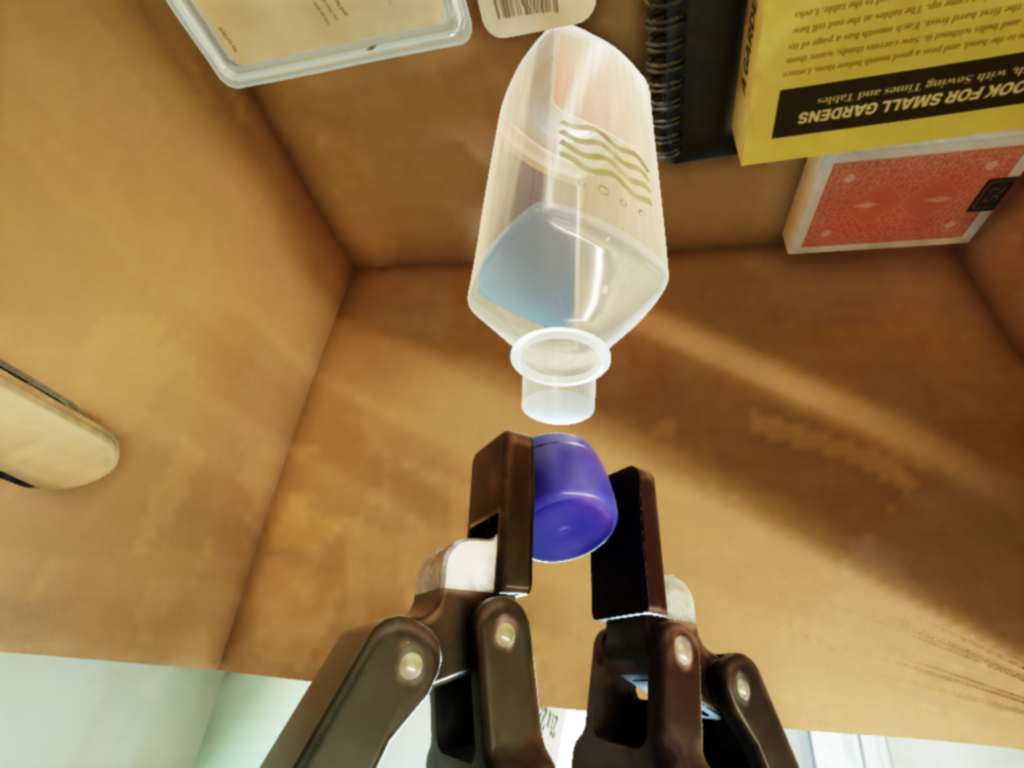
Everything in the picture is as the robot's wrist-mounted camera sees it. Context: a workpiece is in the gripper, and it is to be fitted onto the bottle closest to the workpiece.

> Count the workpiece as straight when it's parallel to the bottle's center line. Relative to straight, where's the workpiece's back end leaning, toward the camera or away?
It's leaning toward the camera.

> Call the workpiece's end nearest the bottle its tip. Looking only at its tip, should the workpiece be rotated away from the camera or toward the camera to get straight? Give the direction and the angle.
Toward the camera, 22.4°

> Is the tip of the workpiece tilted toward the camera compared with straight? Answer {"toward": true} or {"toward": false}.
{"toward": false}

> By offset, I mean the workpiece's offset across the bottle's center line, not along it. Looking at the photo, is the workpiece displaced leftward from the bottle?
Yes

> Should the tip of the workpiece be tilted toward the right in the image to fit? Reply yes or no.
yes
